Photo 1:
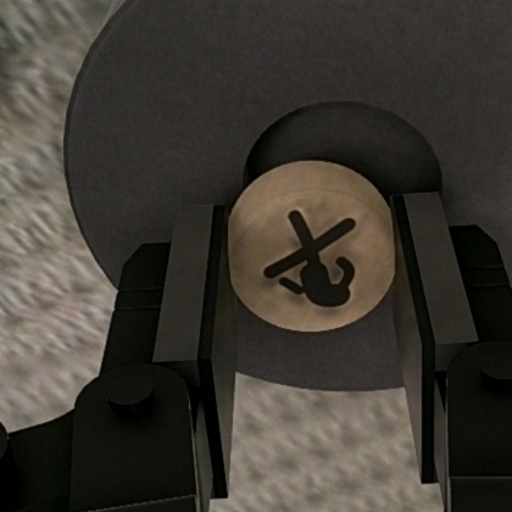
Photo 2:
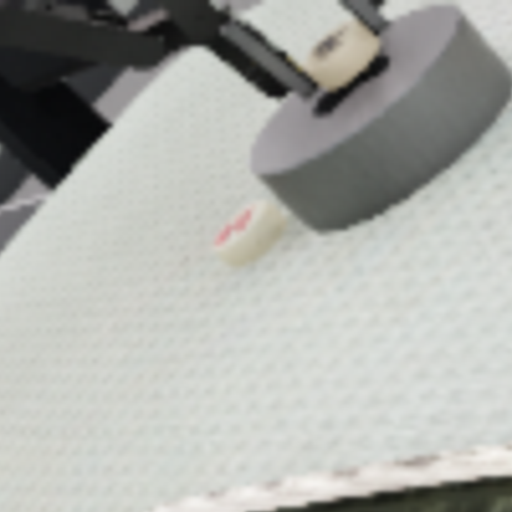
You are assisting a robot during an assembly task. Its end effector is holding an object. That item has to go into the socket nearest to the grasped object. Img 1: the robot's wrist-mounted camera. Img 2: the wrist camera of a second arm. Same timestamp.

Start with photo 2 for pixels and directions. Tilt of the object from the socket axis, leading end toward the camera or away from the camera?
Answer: Away
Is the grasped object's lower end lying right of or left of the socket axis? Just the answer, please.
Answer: Right
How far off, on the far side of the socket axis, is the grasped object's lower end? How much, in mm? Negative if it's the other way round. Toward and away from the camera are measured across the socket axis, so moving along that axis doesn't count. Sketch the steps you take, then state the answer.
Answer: Photo 2: leading end at (353, 64), socket at (351, 85)
Photo 1: leading end at (310, 227), socket at (342, 189)
Let g be the gap along the axis, d the offset away from photo 2's camera, and s the offset to the right in photo 2
s ≈ 4.8 mm
In photo 2 it looks 5.1 mm out along the axis: 0.96 g + 0.29 d = 5.1
In photo 1 it looks 5.9 mm out along the axis: 0.54 g + 0.84 d + 0.08 s = 5.9
Solving: g = 4.1 mm, d = 3.9 mm
So: +3.9
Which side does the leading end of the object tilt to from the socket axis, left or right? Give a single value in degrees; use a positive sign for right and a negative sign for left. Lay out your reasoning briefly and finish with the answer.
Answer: Leading end at (353, 64)
10 mm back along its center line: (331, 45)
If it were straight, that would be at (333, 43)
The difference has a component of 2.8 px left
At about 3.21 px/mm, that's 2.8 / 3.21 = 0.9 mm
Its back end leans asin(0.9 / 10) = 5° that way, so its leading end points right
So: +5
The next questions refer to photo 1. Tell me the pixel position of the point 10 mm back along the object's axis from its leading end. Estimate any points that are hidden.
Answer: (312, 265)
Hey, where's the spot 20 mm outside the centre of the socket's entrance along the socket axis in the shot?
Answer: (337, 269)
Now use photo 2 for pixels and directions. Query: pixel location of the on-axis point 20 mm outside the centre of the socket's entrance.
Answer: (311, 42)
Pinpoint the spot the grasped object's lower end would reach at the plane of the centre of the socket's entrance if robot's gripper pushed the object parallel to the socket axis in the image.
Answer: (361, 73)
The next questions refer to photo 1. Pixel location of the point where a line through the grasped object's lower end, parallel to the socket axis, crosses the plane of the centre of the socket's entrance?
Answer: (312, 211)
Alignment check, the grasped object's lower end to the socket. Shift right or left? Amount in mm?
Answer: 4.3 mm right
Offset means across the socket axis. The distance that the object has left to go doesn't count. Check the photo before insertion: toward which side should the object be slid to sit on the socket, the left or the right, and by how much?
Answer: The right, 4.3 mm
